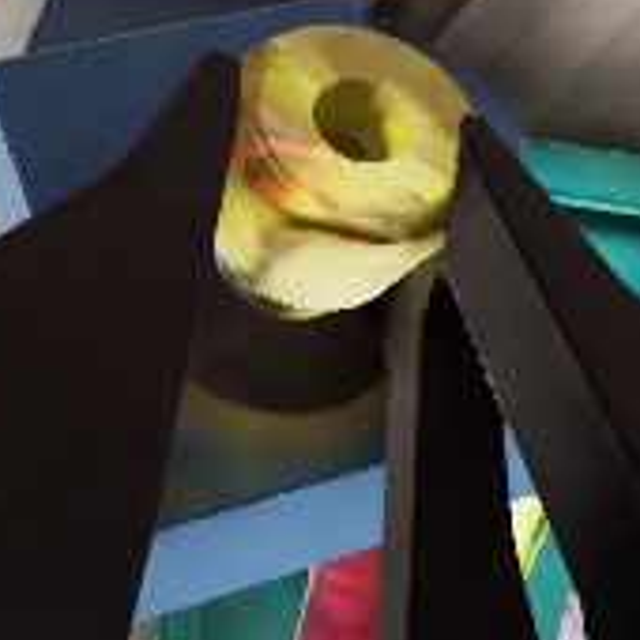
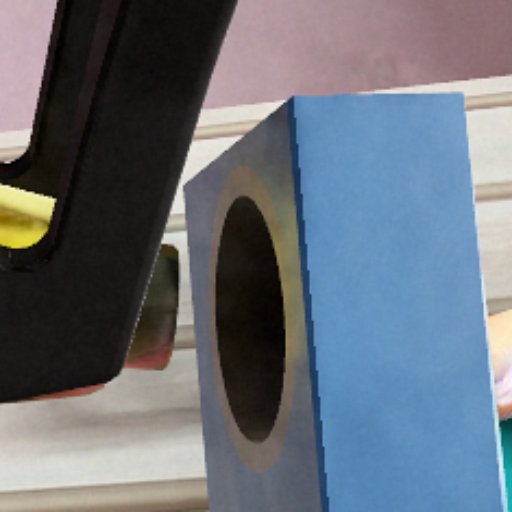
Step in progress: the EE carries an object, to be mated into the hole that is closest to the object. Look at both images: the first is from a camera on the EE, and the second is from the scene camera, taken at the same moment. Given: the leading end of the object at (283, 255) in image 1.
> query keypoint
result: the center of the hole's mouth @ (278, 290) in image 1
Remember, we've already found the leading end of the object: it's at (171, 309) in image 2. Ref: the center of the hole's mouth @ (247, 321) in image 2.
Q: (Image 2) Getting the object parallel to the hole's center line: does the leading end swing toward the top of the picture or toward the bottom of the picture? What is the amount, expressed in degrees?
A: up, 7°

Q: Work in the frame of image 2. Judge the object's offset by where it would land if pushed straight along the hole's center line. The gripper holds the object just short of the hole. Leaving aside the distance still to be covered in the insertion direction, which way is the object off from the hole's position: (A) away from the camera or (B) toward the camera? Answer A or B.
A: B

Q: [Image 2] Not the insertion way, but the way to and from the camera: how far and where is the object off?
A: 1 mm too close to the camera

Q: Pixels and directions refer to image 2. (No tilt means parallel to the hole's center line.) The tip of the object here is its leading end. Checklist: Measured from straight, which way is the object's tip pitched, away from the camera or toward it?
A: The tip is pitched 6° toward the camera.

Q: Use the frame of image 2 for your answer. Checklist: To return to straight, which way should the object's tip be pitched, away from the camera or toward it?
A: The tip should be pitched 6° away from the camera.
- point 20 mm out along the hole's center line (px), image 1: (310, 161)
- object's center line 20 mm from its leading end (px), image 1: (351, 138)
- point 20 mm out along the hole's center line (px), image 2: (61, 332)
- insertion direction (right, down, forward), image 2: [0.96, -0.06, 0.28]
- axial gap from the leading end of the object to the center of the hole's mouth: 8 mm
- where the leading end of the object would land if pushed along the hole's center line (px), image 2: (249, 304)
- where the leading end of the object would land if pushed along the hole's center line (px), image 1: (271, 307)
